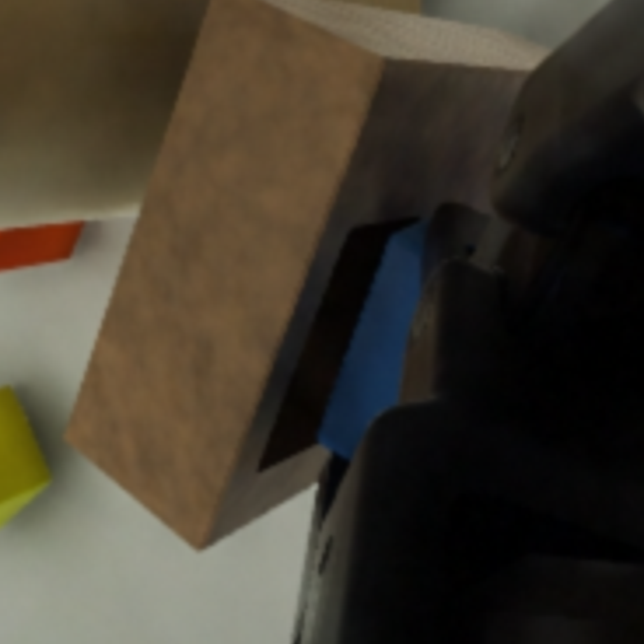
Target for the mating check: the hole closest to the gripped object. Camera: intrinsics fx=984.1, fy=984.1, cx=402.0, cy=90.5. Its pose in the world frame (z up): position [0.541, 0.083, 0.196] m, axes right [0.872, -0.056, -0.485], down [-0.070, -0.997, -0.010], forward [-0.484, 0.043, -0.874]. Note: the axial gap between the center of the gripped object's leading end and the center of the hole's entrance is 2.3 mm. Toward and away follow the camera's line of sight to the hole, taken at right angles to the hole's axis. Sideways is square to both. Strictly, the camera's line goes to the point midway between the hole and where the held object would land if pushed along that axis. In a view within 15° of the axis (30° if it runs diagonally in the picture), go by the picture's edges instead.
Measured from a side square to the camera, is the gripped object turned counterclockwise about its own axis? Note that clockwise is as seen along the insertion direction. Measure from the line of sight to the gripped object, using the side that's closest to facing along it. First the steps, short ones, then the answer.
Across its leading end, its midline runs from [340, 418] to [416, 218]
Square to the camera, that would run from [315, 428] to [436, 220]
So it's rolled about 29° counterclockwise
=> yes

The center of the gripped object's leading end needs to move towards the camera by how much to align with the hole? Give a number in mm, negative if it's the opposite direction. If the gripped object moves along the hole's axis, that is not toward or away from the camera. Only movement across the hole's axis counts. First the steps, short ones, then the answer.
Leading end at [377, 321], hole at [342, 339]
Gap along the axis ≈ 2.3 mm
Pushed straight in, it lands at [364, 313]
Its miss has a component of 4.7 px farther from the camera
Scale that way ≈ 2.76 px/mm
Offset = 4.7 / 2.76 = 1.7 mm
=> +1.7

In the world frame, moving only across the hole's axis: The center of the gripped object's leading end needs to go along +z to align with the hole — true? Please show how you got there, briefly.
Move down in the image ≈ 4.6 mm, along [-0.41, -0.80, 0.44]
Move farther from the camera ≈ -1.7 mm, along [-0.20, -0.39, -0.90]
z: 4.6 × 0.44 + -1.7 × -0.9 = 3.6 mm
=> yes

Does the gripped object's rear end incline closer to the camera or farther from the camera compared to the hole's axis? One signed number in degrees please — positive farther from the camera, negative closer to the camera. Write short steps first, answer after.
If it were straight, the gripped object would be seen about 68° from end-on
It's seen about 73° from end-on
Its rear end leans 73 - 68 = 5° farther from the camera, so its leading end points closer to the camera
=> +5

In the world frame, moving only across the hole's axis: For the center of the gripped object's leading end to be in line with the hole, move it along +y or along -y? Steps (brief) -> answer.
Move down in the image ≈ 4.6 mm, along [-0.41, -0.80, 0.44]
Move farther from the camera ≈ -1.7 mm, along [-0.20, -0.39, -0.90]
y: 4.6 × -0.8 + -1.7 × -0.39 = -3.0 mm
=> -y

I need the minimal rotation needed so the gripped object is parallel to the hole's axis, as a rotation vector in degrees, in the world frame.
[-2, -4, 1]

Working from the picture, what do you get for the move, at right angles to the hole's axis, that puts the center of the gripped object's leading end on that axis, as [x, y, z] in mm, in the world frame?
[-1.5, -3.0, 3.5]

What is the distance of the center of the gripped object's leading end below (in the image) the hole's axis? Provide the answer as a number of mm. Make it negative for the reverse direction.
-4.6

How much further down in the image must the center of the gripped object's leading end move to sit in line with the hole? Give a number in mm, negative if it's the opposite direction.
+4.6

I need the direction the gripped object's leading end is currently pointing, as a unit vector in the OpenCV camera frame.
[-0.83, -0.41, 0.38]
